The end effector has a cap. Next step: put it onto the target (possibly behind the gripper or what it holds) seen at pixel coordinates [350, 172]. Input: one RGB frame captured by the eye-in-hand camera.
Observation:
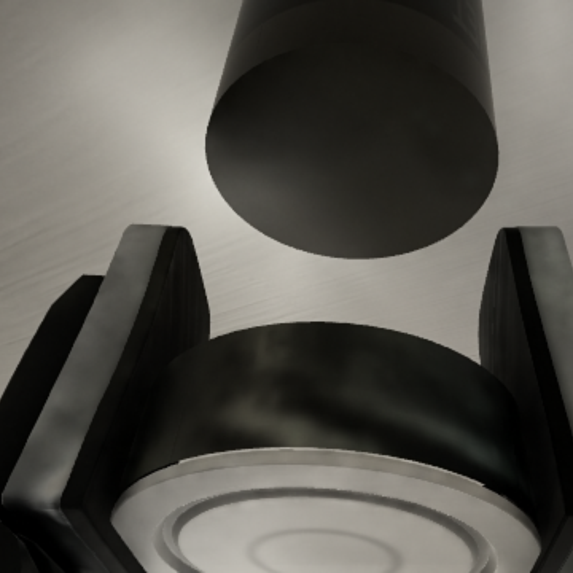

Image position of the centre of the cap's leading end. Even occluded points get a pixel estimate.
[333, 439]

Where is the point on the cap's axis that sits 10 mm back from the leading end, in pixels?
[326, 530]

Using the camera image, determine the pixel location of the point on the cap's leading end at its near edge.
[342, 322]

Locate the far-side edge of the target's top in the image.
[343, 259]

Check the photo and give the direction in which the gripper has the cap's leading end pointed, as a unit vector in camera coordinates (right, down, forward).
[0.06, -0.73, 0.68]

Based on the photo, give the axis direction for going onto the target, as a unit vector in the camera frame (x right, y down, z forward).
[0.06, -0.82, 0.57]

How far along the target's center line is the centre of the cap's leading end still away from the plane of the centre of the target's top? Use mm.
37 mm

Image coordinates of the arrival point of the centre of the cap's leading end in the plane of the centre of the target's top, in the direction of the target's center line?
[351, 189]

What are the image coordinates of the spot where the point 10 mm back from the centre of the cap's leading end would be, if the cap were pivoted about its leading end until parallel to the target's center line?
[325, 535]

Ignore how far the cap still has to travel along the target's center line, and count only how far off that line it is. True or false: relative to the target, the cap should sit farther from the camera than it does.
False

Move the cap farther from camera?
No

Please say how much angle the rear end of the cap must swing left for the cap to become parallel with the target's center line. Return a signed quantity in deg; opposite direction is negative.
0

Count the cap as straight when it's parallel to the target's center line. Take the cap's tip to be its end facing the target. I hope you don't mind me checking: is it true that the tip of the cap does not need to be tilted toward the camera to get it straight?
No

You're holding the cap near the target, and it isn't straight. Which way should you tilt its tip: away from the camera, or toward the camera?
toward
